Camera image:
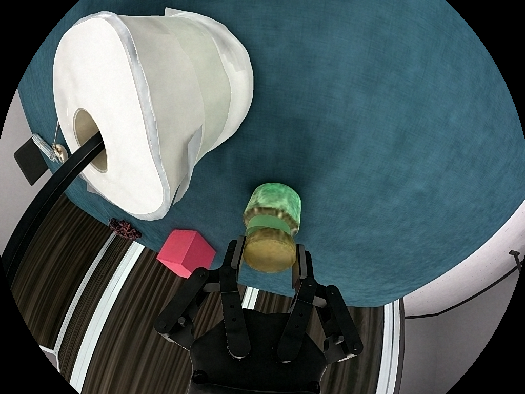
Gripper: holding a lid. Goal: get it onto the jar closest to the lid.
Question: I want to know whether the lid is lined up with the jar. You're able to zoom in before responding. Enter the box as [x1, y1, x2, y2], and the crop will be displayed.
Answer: [200, 190, 300, 290]
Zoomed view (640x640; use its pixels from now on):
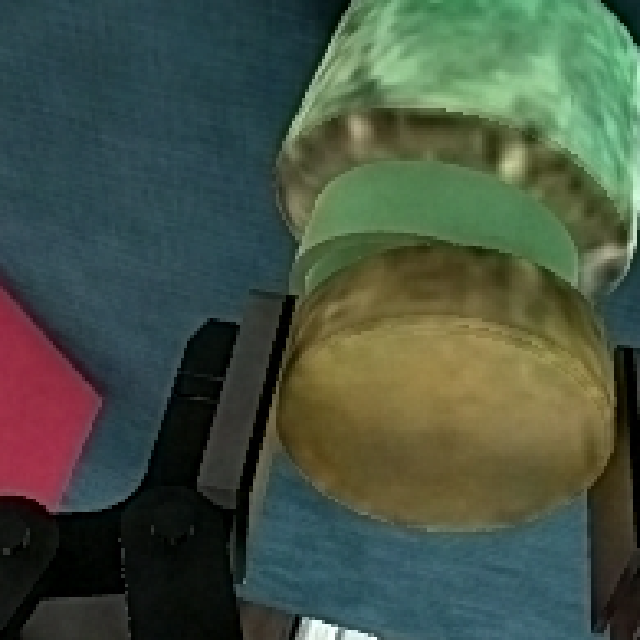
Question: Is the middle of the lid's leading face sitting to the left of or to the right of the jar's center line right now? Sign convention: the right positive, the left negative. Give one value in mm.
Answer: 5.3
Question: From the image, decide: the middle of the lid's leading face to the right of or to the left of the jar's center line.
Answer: Right
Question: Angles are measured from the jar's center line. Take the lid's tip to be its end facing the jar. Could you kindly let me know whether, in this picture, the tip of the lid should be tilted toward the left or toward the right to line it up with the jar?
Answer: The tip should be tilted toward the right.
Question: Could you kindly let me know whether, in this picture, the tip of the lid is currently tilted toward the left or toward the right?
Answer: The tip is tilted toward the left.
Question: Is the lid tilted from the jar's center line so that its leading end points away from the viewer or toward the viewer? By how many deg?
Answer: Away, 13°
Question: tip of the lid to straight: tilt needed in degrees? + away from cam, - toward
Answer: -13°
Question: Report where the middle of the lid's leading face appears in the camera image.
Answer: (450,361)
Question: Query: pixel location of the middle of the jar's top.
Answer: (424,318)
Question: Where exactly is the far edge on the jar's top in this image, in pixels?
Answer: (409,382)
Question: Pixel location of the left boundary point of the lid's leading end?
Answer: (290,332)
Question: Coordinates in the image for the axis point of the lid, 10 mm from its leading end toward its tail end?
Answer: (445,413)
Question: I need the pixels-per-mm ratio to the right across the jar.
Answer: 6.7
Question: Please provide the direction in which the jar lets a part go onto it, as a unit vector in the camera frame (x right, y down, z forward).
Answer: [0.24, -0.69, 0.68]
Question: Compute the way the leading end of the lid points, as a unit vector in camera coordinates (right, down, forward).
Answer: [0.10, -0.54, 0.83]
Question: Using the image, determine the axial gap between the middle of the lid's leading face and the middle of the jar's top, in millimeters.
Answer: 6.2 mm
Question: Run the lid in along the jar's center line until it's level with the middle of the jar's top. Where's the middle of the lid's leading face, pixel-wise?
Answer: (459,326)
